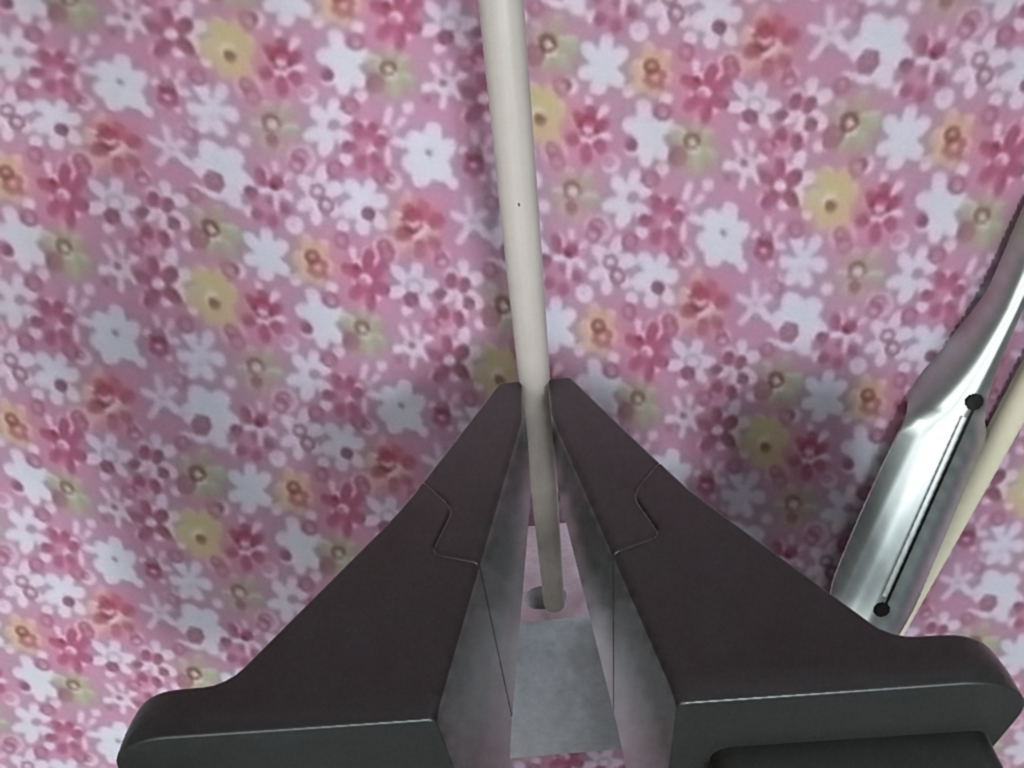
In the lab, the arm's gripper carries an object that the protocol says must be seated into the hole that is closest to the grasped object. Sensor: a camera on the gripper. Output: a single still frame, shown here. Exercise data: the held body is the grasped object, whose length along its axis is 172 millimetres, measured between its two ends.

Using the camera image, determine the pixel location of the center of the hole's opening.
(545, 596)
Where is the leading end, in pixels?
(554, 606)
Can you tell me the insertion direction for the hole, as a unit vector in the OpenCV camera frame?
[0.11, 0.95, 0.28]
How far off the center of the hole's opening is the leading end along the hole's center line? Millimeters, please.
3 mm
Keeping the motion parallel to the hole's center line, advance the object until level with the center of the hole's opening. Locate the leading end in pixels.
(555, 616)
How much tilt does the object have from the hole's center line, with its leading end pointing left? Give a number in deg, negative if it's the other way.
1
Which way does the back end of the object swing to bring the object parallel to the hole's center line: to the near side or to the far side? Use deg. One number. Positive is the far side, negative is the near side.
12
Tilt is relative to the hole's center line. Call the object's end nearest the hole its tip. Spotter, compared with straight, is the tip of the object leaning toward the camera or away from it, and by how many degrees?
Away from the camera, 12°
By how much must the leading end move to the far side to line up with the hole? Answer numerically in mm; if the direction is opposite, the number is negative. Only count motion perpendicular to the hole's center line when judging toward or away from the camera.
8
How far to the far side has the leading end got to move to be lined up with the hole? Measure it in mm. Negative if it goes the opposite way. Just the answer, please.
8
